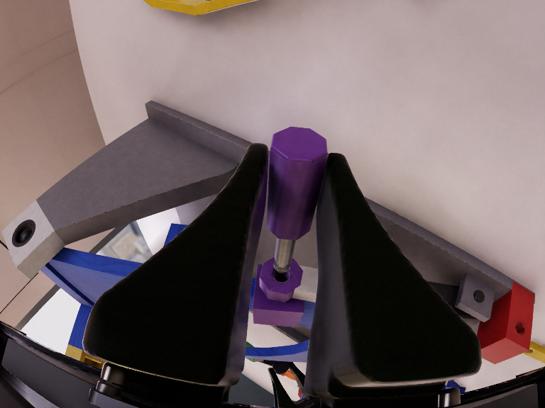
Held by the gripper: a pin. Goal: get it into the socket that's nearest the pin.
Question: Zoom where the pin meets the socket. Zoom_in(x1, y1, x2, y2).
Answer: zoom_in(250, 220, 350, 320)
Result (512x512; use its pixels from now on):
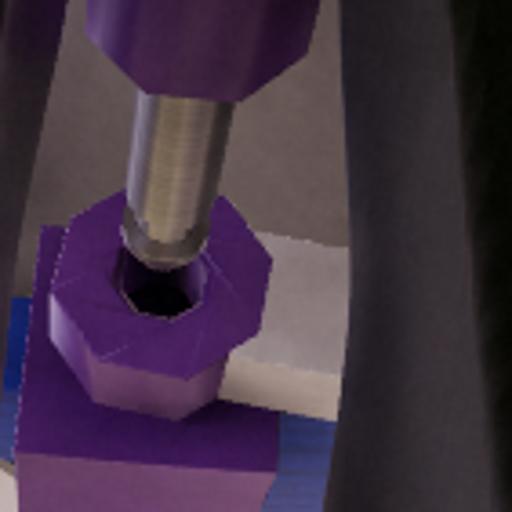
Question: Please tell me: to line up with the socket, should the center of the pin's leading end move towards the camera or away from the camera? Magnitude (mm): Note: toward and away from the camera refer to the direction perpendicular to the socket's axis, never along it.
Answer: Away, 4 mm
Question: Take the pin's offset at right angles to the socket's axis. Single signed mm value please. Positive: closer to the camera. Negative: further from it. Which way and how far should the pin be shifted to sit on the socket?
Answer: -4
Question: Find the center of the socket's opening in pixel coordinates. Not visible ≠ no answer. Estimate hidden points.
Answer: [163, 276]
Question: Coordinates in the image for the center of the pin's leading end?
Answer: [161, 252]
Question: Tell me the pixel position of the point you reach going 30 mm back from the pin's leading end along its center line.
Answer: [189, 73]
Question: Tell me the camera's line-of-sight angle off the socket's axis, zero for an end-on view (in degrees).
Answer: 28°
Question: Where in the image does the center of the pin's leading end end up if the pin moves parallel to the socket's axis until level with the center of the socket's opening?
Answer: [154, 307]
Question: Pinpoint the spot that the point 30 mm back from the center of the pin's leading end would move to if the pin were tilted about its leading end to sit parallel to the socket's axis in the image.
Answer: [184, 66]
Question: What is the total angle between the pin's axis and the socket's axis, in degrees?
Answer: 1°
